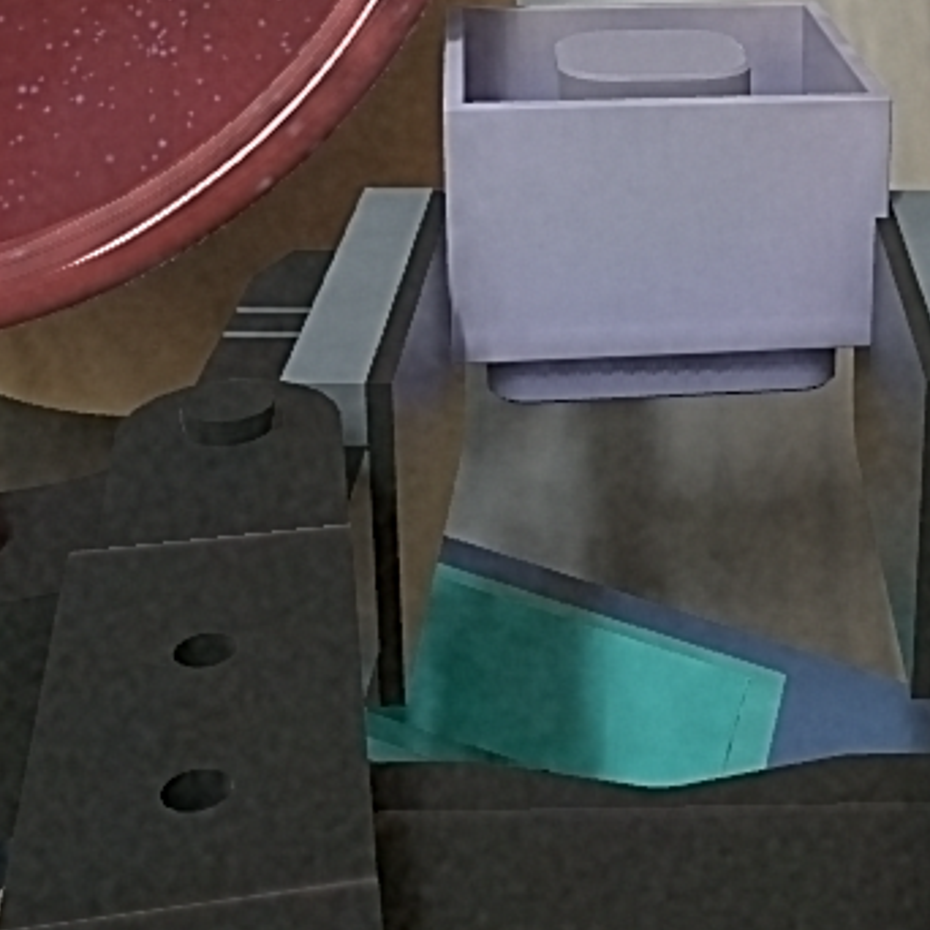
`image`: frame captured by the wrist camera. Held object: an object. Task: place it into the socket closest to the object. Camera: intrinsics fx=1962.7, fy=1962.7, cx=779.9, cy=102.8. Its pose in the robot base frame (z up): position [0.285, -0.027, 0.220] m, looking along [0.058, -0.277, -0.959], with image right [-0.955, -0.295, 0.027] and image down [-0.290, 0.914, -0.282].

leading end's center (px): (651, 331)
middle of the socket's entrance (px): (539, 691)
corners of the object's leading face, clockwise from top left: (484, 279), (787, 268), (842, 391), (488, 408)
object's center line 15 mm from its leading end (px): (651, 155)
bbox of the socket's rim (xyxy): [285, 566, 750, 847]
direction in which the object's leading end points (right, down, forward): [-0.02, 0.96, 0.27]
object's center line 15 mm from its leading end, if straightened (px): (702, 156)
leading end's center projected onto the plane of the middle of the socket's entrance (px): (548, 682)

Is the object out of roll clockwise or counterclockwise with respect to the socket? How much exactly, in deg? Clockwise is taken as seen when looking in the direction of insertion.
16° counterclockwise

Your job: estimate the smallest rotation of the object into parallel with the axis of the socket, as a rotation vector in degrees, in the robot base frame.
[10, -6, -13]

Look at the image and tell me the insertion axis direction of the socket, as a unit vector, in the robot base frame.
[0.00, 0.92, -0.38]

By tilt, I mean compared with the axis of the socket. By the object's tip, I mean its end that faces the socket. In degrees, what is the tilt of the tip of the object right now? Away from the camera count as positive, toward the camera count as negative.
+9°

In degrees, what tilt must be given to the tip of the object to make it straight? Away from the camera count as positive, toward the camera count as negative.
-9°

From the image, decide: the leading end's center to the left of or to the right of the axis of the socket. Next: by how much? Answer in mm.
0.5 mm right

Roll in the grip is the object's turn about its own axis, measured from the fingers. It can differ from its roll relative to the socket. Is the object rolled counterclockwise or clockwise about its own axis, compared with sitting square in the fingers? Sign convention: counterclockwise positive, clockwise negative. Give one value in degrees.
6

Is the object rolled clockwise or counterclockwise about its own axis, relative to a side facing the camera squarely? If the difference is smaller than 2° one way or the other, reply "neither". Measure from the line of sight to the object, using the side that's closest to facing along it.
counterclockwise

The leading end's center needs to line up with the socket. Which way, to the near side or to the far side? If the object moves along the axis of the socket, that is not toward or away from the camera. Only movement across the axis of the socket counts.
near side

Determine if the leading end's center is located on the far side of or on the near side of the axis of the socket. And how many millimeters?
2.2 mm to the far side
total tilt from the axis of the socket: 18°
